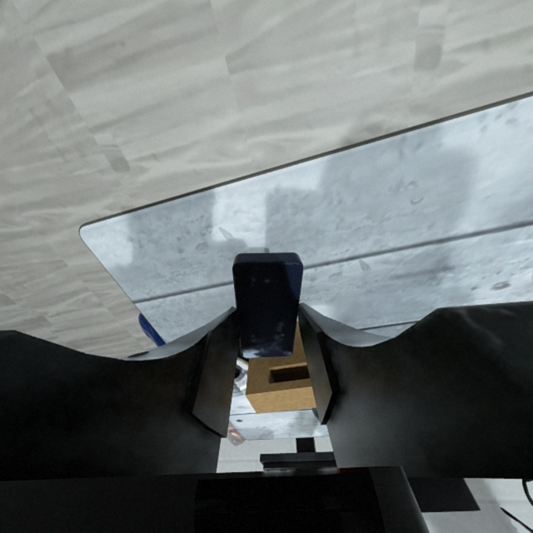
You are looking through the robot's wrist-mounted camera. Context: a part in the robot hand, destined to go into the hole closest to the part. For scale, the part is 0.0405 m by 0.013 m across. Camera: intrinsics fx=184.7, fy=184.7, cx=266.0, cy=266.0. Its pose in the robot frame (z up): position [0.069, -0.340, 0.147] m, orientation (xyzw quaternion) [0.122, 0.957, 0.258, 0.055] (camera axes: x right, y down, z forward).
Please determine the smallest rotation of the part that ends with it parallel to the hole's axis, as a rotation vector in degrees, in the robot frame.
[0, 0, 16]
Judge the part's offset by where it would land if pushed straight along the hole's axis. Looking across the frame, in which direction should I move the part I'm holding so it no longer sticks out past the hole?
To the right.
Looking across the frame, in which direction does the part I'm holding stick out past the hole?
To the left.
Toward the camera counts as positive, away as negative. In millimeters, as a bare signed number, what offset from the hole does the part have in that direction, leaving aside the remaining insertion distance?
-8.6
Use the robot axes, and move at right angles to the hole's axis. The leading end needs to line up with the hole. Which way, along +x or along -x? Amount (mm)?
15.0 mm -x
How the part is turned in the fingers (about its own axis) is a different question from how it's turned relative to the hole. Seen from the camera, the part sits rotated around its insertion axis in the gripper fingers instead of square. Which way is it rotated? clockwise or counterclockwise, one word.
counterclockwise
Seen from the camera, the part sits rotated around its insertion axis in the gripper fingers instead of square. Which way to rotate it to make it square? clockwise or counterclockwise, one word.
clockwise
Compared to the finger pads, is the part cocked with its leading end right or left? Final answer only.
left
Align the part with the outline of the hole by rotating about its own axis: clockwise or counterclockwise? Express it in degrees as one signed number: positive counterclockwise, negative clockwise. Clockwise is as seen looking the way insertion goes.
-3.3
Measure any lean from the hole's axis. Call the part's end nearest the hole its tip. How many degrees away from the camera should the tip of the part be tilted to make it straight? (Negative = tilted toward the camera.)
-5.4°
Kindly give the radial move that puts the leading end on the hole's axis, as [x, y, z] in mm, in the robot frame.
[-15.0, 0.0, 3.9]
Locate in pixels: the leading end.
[266, 350]
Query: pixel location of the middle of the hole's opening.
[291, 372]
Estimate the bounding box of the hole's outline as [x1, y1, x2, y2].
[268, 361, 318, 383]
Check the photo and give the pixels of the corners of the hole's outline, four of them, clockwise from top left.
[268, 367], [314, 361], [318, 377], [268, 383]
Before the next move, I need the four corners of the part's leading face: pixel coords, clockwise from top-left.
[244, 344], [288, 343], [291, 357], [243, 359]
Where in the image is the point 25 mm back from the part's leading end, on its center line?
[267, 329]
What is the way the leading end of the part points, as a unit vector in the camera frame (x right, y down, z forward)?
[0.00, 0.86, 0.51]
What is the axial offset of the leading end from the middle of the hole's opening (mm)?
27.0
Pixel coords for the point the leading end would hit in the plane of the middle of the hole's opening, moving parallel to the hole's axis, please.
[274, 369]
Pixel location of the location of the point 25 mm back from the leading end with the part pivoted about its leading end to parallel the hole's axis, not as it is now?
[258, 330]
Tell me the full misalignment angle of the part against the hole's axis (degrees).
15.5
